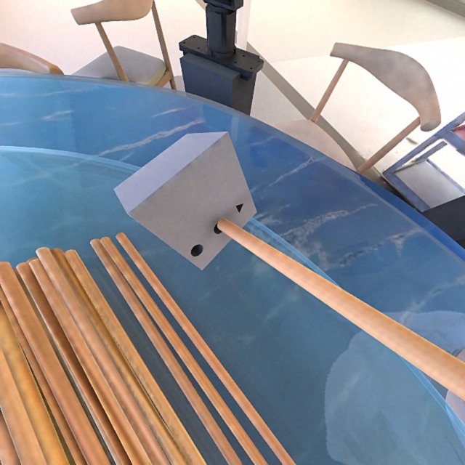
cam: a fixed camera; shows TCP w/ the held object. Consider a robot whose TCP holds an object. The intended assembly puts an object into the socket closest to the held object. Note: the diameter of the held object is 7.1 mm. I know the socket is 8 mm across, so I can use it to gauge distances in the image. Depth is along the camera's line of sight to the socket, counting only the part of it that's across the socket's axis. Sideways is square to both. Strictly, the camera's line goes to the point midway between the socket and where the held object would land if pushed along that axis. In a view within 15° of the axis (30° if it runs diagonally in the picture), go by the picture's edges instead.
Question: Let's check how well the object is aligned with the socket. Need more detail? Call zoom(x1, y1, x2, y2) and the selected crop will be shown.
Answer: zoom(180, 170, 280, 270)
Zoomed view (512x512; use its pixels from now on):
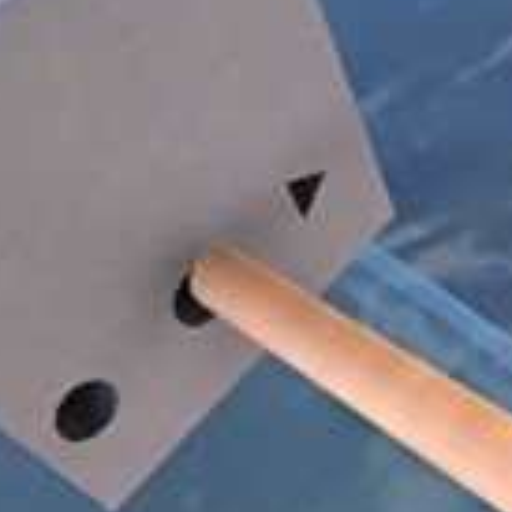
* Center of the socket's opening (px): [201, 296]
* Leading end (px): [214, 273]
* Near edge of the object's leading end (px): [194, 260]
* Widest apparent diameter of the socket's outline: 68 px
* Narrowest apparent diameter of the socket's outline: 48 px
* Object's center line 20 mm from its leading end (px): [336, 352]
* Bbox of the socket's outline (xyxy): [172, 265, 228, 326]
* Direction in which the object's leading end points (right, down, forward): [-0.64, -0.42, 0.64]
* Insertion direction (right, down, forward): [-0.64, -0.41, 0.65]
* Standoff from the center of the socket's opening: 3 mm
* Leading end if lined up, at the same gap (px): [215, 305]
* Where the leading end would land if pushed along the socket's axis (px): [200, 265]

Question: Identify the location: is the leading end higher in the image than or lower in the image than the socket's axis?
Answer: Higher

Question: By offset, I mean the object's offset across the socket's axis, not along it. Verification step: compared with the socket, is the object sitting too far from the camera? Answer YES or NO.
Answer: NO
